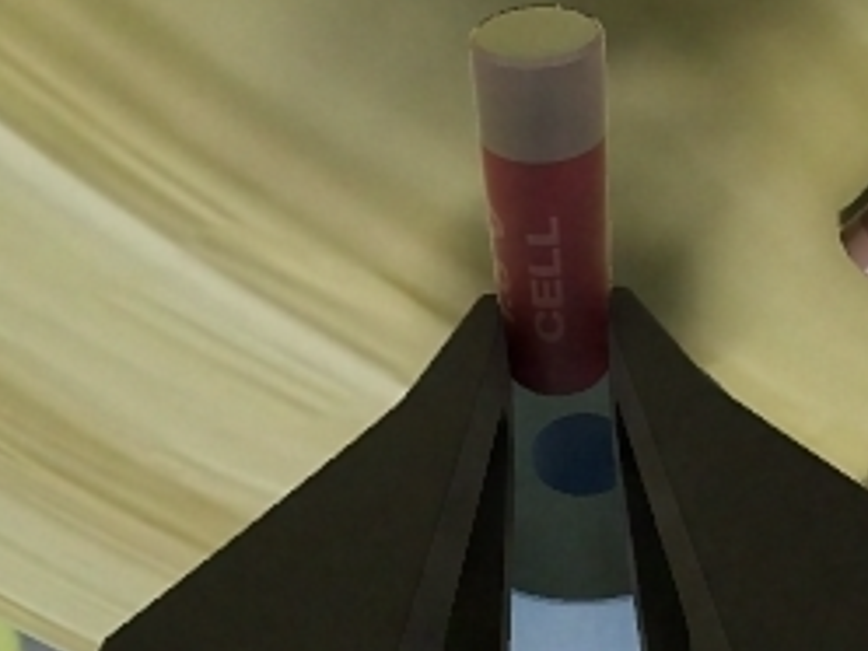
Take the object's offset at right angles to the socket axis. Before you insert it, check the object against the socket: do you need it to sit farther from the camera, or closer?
Farther
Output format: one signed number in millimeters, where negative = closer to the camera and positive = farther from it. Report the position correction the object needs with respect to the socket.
3
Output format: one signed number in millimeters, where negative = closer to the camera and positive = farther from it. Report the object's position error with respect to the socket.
-3
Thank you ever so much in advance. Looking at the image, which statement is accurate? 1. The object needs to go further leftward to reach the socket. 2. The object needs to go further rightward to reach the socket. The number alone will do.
2
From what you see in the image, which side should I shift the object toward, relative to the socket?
The right
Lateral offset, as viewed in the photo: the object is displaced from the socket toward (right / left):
Left
